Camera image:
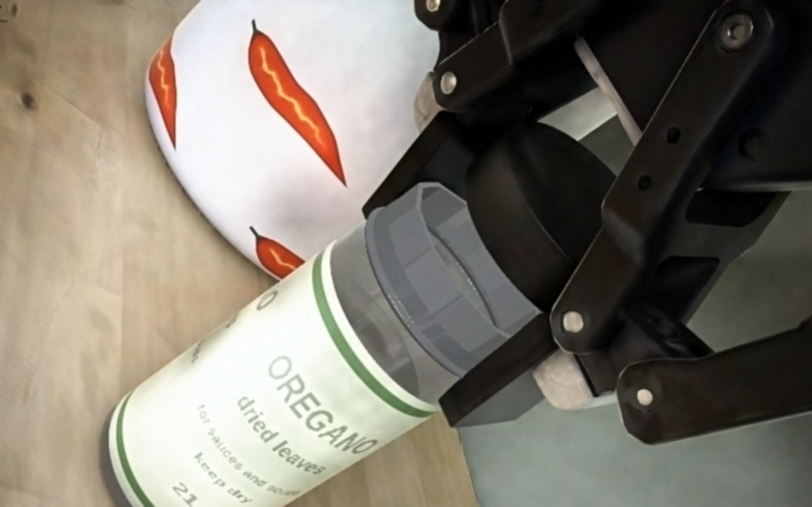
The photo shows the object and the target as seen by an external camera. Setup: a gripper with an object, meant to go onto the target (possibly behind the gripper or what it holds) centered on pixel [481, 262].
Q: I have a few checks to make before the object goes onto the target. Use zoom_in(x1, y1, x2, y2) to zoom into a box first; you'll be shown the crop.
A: zoom_in(350, 120, 700, 470)
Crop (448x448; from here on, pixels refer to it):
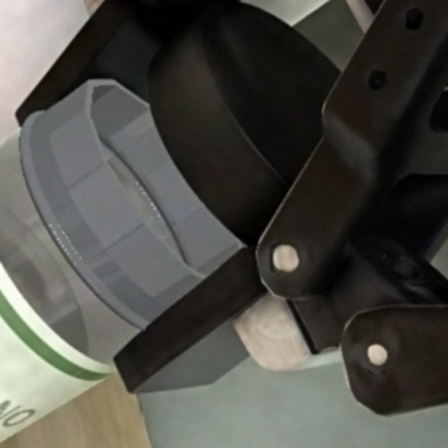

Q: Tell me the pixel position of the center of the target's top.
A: x=168, y=181

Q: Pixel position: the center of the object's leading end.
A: x=252, y=156

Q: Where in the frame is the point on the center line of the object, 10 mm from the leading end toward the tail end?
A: x=293, y=123

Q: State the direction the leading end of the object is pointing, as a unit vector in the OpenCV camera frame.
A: [-0.62, 0.57, 0.54]

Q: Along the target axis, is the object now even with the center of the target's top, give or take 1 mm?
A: no

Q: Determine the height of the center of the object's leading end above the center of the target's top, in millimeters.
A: 12.3

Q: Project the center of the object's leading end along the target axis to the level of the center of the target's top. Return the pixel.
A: x=198, y=193

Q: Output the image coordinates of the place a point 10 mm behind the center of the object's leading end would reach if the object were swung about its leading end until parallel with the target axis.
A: x=298, y=124

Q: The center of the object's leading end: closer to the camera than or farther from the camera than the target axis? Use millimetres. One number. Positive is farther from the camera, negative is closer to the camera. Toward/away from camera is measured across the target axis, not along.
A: 10.2

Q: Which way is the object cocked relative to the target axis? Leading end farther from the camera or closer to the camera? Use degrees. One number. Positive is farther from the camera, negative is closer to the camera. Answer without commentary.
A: 12

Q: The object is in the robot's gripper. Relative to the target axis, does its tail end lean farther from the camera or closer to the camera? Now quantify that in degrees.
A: 12° closer

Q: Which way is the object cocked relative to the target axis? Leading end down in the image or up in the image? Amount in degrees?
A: 5° down

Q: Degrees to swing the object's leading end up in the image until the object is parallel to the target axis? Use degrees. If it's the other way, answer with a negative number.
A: 5

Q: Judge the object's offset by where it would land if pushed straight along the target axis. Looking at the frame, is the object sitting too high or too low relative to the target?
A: Too low

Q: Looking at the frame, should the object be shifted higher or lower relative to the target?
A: Higher

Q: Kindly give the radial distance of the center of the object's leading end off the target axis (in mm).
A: 11.3
